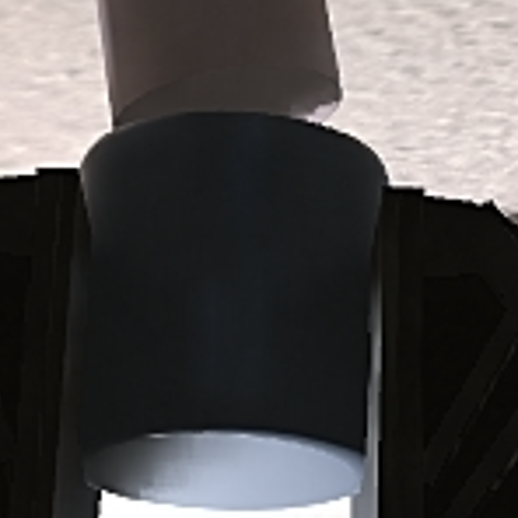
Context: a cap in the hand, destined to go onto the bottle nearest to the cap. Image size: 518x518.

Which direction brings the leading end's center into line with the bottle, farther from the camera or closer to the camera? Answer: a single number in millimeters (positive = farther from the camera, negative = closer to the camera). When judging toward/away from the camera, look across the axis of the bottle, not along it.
0.6
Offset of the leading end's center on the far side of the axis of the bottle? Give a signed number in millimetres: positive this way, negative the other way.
-0.6
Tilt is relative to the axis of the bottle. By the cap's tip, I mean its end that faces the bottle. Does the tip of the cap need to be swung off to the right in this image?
No.
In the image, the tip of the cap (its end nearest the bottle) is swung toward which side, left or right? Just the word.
right
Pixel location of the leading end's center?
(235, 163)
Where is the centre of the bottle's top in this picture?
(228, 114)
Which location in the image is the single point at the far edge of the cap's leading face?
(244, 219)
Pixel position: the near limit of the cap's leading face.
(225, 102)
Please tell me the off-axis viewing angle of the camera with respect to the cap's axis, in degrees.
68
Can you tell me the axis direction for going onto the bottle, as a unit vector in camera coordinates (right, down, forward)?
[-0.17, -0.84, 0.51]
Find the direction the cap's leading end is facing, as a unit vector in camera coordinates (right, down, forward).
[0.03, -0.85, 0.53]
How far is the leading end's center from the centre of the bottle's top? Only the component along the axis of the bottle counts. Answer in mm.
2.8 mm
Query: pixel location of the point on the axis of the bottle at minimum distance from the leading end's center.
(237, 167)
